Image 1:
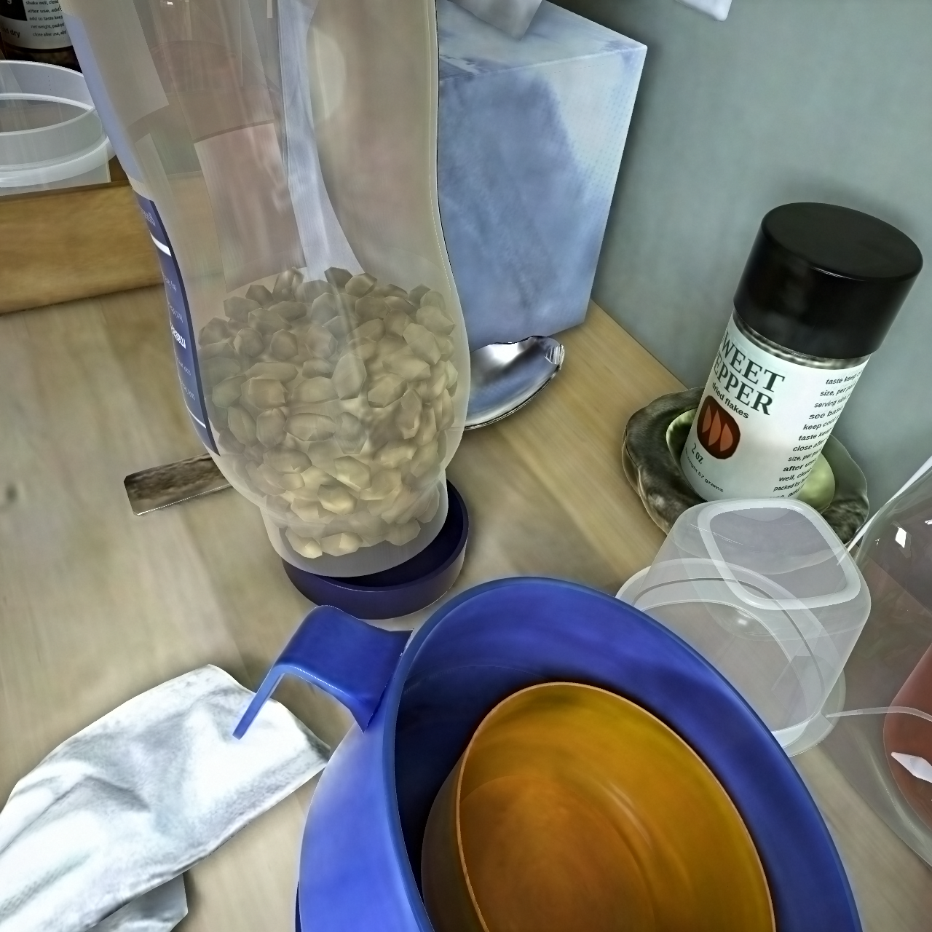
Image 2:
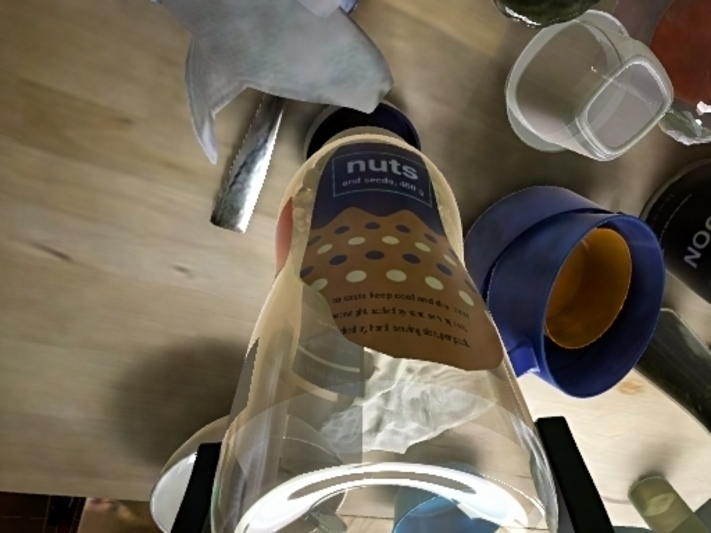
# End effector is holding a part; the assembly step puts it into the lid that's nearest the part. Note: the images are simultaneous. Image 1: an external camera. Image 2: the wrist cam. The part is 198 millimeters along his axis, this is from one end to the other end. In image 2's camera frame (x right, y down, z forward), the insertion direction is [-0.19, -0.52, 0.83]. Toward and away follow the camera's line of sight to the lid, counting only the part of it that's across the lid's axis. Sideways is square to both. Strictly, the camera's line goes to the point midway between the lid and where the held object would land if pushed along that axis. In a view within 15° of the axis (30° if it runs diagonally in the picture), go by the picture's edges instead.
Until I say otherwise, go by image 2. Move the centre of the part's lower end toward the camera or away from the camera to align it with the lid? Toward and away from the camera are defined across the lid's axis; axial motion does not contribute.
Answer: Toward
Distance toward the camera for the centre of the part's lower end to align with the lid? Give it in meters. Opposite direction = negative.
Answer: 0.006
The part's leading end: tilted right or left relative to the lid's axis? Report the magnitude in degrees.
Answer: 10 degrees right
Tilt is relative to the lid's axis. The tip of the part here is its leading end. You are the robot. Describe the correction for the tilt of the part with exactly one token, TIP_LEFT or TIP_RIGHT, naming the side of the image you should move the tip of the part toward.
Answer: TIP_LEFT
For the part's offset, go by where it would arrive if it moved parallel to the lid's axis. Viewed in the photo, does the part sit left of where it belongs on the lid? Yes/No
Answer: Yes
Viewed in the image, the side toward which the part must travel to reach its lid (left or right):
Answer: Right
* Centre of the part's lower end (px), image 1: (358, 511)
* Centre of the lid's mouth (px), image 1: (375, 516)
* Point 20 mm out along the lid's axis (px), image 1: (377, 475)
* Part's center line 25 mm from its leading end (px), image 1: (347, 453)
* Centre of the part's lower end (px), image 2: (365, 179)
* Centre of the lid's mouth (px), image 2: (365, 161)
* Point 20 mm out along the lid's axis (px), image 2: (372, 174)
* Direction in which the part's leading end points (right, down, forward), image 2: [0.00, -0.56, 0.83]
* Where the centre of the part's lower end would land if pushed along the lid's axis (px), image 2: (363, 174)
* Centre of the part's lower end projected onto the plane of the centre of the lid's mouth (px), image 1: (358, 526)
